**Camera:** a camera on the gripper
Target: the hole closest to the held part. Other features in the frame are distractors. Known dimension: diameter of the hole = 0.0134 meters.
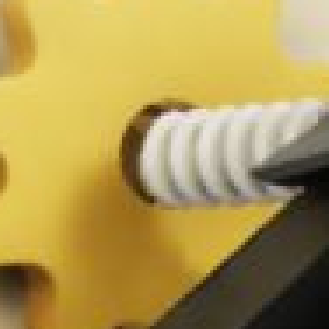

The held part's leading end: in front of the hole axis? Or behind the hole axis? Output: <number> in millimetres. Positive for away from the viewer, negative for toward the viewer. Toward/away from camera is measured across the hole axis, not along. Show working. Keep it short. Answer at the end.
Leading end at [166, 156], hole at [172, 154]
Gap along the axis ≈ 7.1 mm
Pushed straight in, it lands at [142, 157]
Its miss has a component of 30.0 px toward the viewer
Scale that way ≈ 7.56 px/mm
Offset = 30.0 / 7.56 = 4.0 mm
Final answer: -4.0

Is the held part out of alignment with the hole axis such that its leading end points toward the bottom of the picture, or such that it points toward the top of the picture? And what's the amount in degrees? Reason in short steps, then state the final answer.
Leading end at [166, 156]
10 mm back along its center line: [231, 151]
If it were straight, that would be at [203, 155]
The difference has a component of 2.7 px toward the top of the picture
At about 8.71 px/mm, that's 2.7 / 8.71 = 0.3 mm
Its tail end leans asin(0.3 / 10) = 2° that way, so its leading end points toward the bottom of the picture
Final answer: 2° down

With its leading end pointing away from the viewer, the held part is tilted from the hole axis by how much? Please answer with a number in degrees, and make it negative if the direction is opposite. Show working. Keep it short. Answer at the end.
If it were straight, the held part would be seen about 24° from end-on
It's seen about 48° from end-on
Its tail end leans 48 - 24 = 24° away from the viewer, so its leading end points toward the viewer
Final answer: -24

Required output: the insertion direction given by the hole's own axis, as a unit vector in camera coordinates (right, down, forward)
[-0.59, 0.03, 0.81]

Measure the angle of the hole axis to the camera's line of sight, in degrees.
25

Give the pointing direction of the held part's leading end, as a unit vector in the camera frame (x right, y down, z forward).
[-0.86, 0.07, 0.50]

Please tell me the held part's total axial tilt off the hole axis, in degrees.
24
